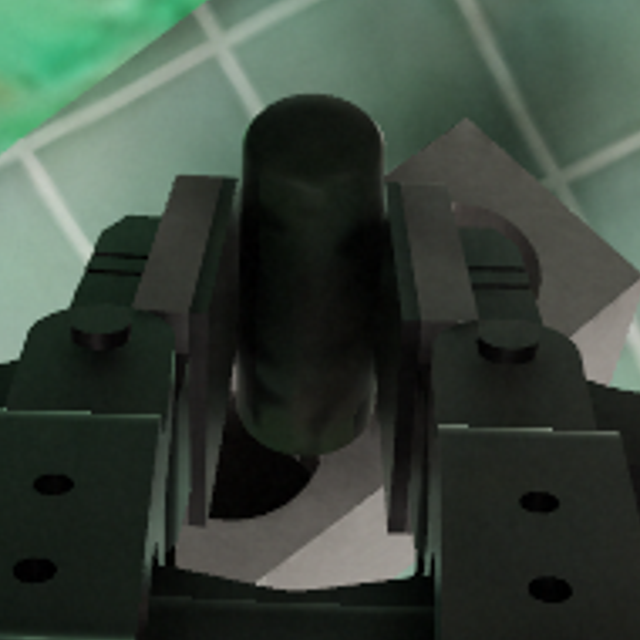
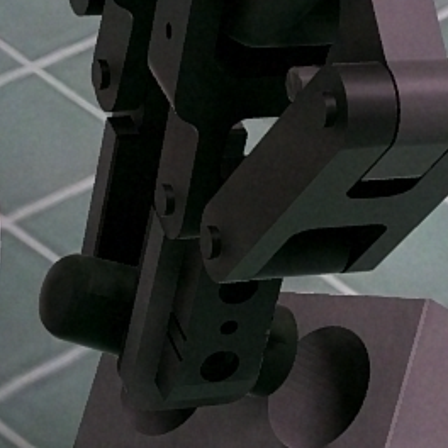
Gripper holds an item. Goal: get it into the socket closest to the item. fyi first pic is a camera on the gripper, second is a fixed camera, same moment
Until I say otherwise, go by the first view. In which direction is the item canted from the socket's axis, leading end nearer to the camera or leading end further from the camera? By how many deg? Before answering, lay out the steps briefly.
If it were straight, the item would be seen about 26° from end-on
It's seen about 38° from end-on
Its back end leans 38 - 26 = 12° further from the camera, so its leading end points nearer to the camera
Answer: 12° nearer
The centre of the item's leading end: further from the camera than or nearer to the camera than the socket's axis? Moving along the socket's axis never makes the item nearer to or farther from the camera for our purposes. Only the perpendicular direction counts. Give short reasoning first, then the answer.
The first view: leading end at (305, 401), socket at (233, 437)
The second view: leading end at (267, 350), socket at (318, 387)
Let g be the gap along the axis, d the offset away from the first view's camera, and s the offset to the right in the first view
s ≈ 8.9 mm
In the first view it looks 3.1 mm out along the axis: 0.43 g + 0.9 d - 0.05 s = 3.1
In the second view it looks 10.5 mm out along the axis: 0.72 g + 0.21 d + 0.66 s = 10.5
Solving: g = 6.1 mm, d = 1.0 mm
Answer: Further
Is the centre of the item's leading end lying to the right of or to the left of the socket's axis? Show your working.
Leading end at (305, 401), socket at (233, 437)
Gap along the axis ≈ 6.0 mm
Pushed straight in, it lands at (305, 423)
Its miss has a component of 73.8 px to the right
Scale that way ≈ 8.27 px/mm
Offset = 73.8 / 8.27 = 8.9 mm
Answer: Right
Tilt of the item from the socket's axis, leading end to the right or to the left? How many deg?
3° left
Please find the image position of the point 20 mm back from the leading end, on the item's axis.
(308, 287)
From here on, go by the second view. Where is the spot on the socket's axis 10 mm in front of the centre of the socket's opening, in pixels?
(279, 367)
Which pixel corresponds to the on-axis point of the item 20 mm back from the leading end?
(172, 323)
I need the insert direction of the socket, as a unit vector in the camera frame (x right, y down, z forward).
[0.65, 0.40, 0.65]
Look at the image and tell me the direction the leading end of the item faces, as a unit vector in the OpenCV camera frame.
[0.78, 0.26, 0.57]
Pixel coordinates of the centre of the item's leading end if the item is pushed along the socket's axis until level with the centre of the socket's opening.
(290, 362)
